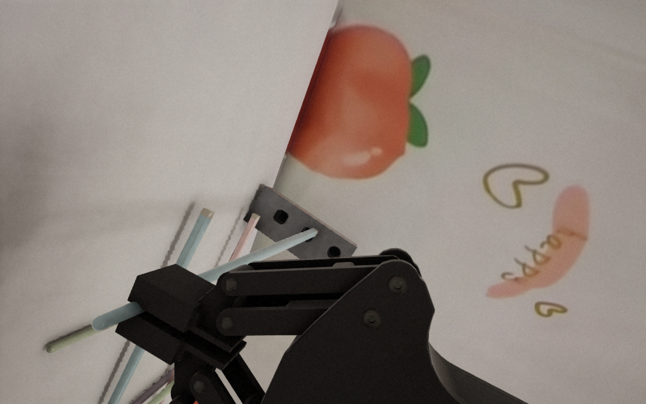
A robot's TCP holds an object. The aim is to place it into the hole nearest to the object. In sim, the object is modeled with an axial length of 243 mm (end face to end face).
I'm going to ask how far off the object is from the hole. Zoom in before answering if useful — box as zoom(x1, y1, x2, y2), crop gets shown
zoom(250, 170, 350, 270)
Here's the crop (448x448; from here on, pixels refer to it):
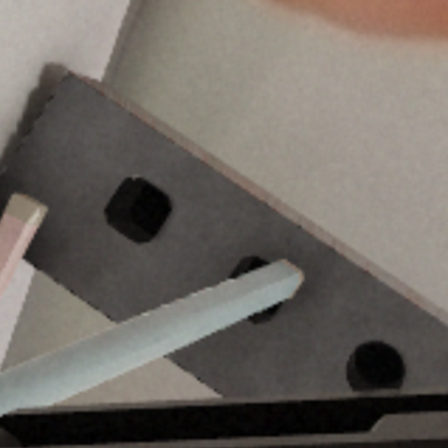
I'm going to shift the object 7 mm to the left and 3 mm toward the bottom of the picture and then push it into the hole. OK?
No. Swing the object's tail end 6° to the right and 2° toward the top of the picture, pivoting on its leading end. Then make that move, and guide it straight in.
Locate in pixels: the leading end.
[285, 278]
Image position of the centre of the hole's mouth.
[255, 289]
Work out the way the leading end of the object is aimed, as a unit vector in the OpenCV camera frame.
[0.19, -0.01, 0.98]
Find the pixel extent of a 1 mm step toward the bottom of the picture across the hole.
4.7
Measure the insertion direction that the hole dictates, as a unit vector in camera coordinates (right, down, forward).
[0.08, 0.03, 1.00]
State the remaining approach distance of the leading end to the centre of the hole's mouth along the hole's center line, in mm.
Can't tell exactly when looking along the axis: about 0 to 19 mm. A look from the side would settle it.
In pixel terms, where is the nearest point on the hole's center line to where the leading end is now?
[251, 291]
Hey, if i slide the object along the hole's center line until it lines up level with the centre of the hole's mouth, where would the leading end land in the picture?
[289, 276]
